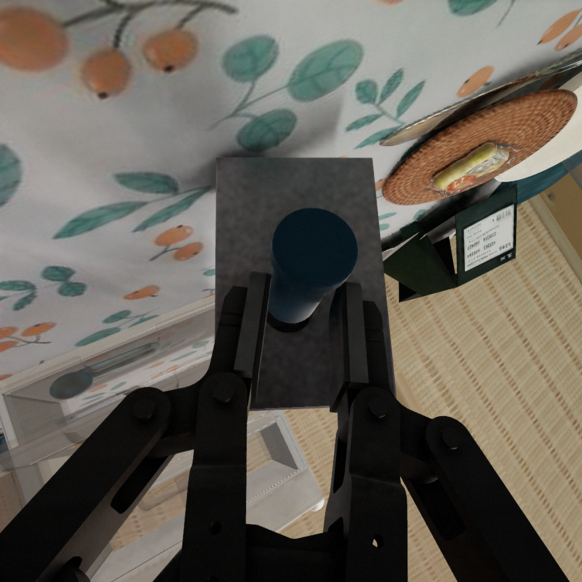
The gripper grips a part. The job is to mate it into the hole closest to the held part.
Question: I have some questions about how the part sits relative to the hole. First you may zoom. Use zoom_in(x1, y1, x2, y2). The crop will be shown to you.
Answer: zoom_in(240, 230, 380, 370)
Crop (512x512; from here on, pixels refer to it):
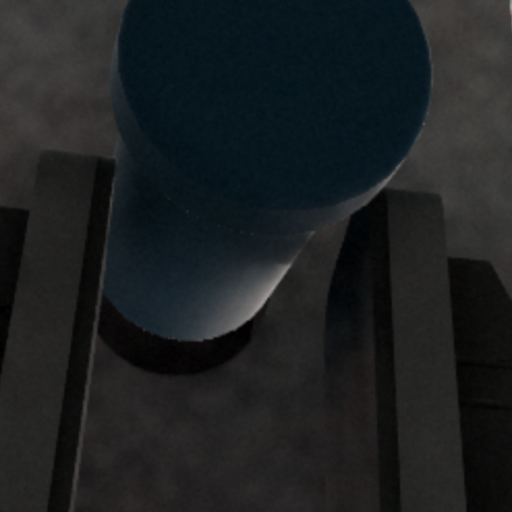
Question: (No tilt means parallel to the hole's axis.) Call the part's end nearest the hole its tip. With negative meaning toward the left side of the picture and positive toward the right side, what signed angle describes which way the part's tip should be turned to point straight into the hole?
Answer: +6°
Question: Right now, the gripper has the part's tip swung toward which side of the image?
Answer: Left
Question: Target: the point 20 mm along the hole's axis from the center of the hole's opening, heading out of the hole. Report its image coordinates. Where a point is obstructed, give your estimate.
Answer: [186, 241]
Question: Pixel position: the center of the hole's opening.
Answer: [176, 281]
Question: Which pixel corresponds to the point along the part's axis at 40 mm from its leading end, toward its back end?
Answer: [260, 94]
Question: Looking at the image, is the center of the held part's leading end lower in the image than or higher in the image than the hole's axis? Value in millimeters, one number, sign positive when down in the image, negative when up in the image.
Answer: -0.3
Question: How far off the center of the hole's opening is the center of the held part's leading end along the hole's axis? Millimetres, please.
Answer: Unclear when looking along the axis: roughly 10 to 29 mm. A look from the side would settle it.
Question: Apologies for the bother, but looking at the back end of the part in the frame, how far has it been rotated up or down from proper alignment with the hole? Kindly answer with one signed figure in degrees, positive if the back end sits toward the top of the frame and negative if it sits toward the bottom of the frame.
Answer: +6°
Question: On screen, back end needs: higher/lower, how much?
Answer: Lower, 6°
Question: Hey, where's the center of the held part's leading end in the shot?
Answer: [184, 249]
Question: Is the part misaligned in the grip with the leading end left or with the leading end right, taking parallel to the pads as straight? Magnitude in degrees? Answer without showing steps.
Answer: left, 5 degrees
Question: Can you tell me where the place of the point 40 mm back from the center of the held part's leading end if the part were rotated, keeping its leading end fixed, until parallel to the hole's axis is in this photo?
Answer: [213, 139]
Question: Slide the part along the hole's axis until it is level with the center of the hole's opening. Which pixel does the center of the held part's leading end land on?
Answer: [176, 278]
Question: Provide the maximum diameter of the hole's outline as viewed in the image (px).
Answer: 190 px
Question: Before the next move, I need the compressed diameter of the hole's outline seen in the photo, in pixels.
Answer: 184 px
